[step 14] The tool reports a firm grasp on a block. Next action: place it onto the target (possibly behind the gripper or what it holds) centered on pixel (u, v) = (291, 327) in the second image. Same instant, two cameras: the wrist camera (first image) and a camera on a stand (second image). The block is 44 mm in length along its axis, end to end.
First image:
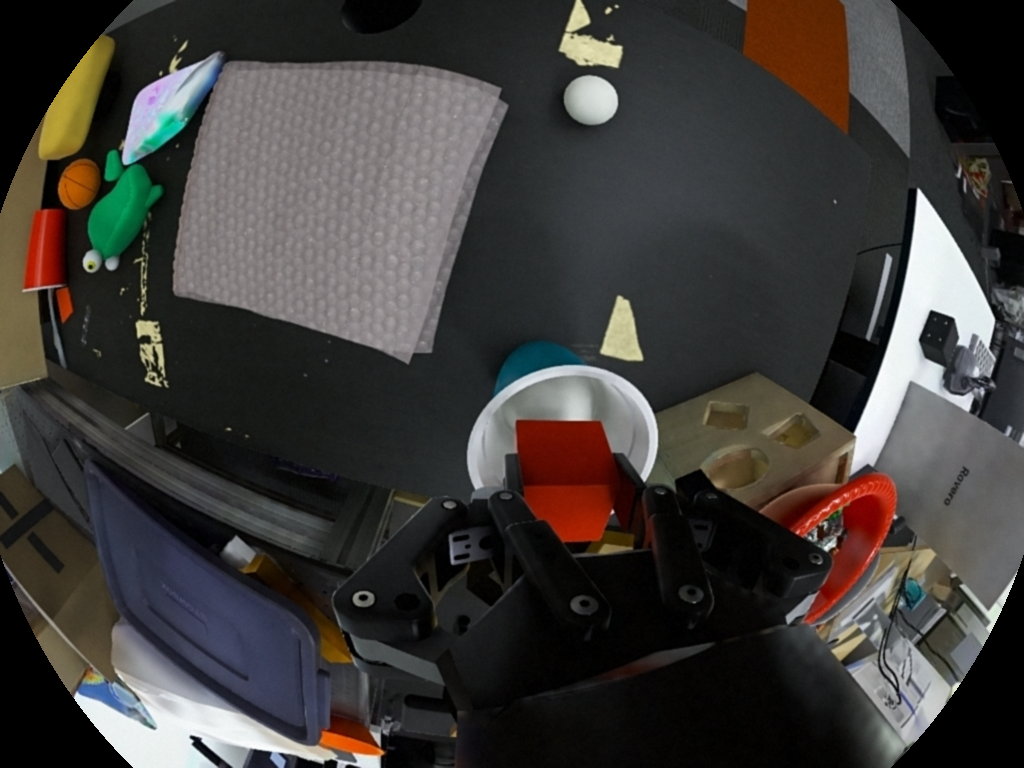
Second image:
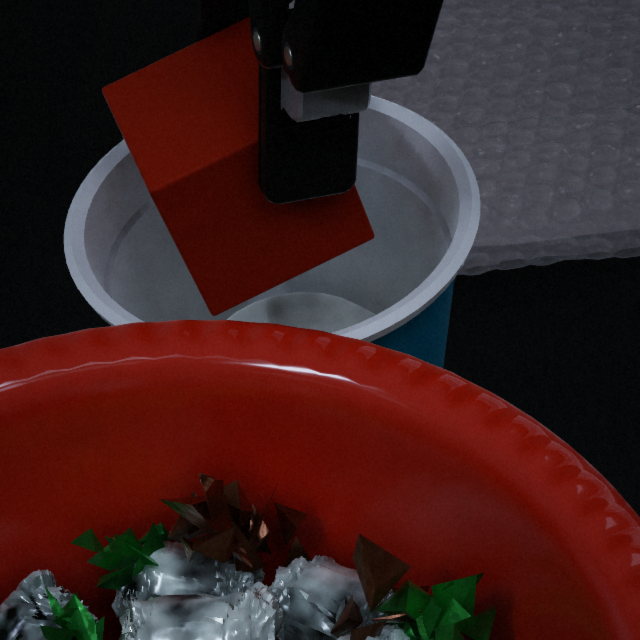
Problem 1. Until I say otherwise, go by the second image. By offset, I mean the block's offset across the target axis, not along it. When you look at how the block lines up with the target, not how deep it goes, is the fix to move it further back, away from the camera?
No
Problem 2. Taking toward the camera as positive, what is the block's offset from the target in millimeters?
-5.0 mm
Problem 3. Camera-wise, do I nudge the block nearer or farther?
nearer
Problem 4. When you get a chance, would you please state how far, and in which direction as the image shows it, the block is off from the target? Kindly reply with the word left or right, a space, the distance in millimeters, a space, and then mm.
left 2.6 mm
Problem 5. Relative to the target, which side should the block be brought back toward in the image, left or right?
Right
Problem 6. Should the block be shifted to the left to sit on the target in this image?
No
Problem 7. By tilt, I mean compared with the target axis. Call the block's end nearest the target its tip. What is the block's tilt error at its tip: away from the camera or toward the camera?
The tip is off by 2° away from the camera.
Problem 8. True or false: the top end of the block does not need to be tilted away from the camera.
False
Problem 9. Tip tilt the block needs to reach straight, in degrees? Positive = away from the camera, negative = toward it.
-2°
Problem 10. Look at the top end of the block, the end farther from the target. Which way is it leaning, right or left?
Left
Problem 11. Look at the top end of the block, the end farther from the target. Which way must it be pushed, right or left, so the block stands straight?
Right
